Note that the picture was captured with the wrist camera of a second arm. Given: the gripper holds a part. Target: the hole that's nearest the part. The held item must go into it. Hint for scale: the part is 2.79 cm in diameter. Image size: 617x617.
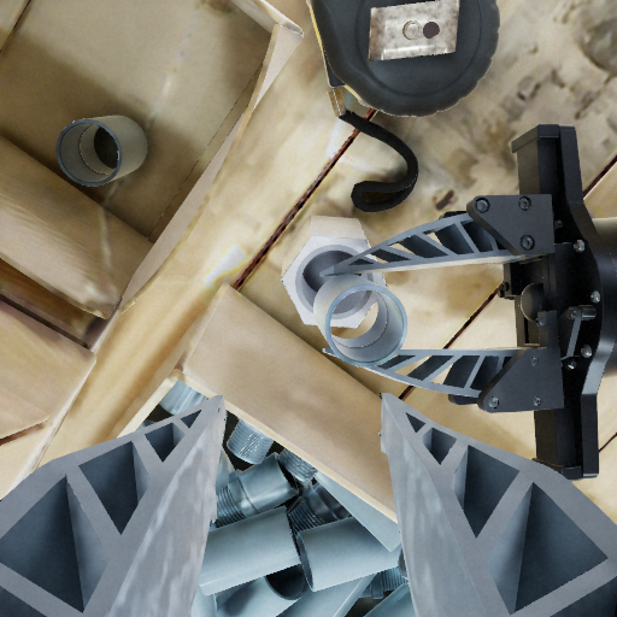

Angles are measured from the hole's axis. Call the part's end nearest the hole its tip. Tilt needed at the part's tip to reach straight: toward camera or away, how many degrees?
Toward, 9.9°
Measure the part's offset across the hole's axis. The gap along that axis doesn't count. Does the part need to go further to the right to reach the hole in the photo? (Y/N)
N
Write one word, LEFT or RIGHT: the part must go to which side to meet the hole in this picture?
LEFT
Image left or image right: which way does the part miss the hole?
Image right
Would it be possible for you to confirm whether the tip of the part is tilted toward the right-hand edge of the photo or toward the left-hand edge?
It is tilted toward the left-hand edge.
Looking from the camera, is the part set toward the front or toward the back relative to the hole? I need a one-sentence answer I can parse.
It is set toward the back.
